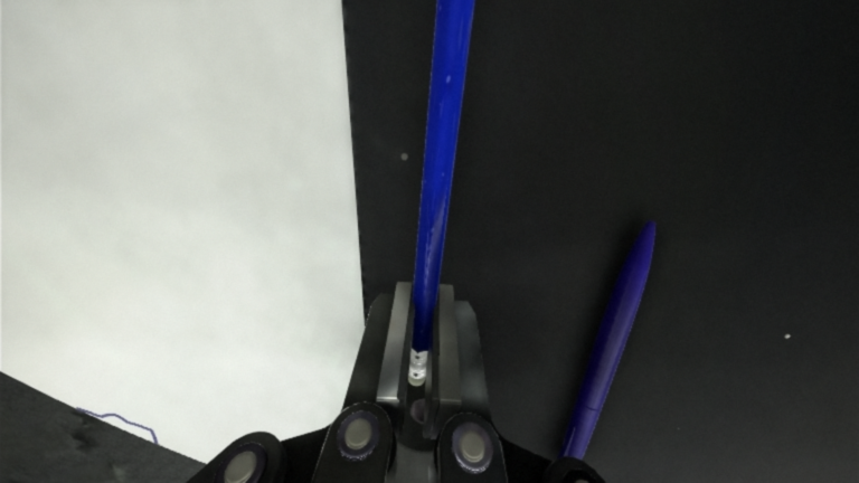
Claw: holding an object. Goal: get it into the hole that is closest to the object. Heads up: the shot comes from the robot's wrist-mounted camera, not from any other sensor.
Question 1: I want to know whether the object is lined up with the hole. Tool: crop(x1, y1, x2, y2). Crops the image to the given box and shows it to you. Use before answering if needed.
crop(340, 330, 480, 470)
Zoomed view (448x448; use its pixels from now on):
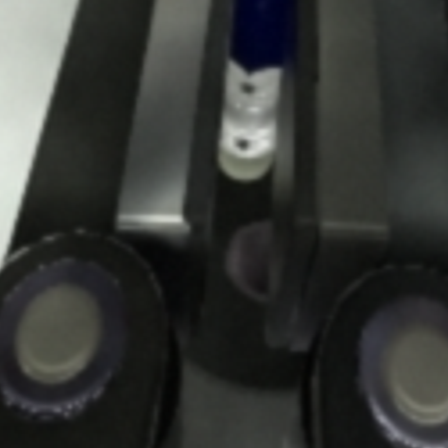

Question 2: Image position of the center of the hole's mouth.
(270, 259)

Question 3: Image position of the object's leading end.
(243, 166)

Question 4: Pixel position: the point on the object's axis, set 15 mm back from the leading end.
(254, 62)

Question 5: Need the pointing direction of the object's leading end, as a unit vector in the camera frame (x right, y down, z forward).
[-0.09, 0.91, 0.41]

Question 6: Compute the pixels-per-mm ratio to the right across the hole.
9.3

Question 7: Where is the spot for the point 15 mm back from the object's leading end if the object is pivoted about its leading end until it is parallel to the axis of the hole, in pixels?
(252, 51)

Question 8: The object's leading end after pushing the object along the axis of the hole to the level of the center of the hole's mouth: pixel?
(239, 229)

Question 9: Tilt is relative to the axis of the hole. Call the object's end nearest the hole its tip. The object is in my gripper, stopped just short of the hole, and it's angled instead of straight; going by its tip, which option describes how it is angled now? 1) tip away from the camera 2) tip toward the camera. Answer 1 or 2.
1

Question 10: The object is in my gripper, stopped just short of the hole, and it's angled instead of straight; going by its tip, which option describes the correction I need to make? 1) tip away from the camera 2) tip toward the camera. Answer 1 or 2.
2

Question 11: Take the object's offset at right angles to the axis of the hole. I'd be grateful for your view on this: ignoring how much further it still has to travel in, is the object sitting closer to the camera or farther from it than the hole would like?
farther

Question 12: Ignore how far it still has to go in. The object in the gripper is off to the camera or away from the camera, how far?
Away from the camera, 3.3 mm.

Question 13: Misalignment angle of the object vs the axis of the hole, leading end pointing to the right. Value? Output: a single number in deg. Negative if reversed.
-1.4

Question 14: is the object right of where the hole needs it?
no
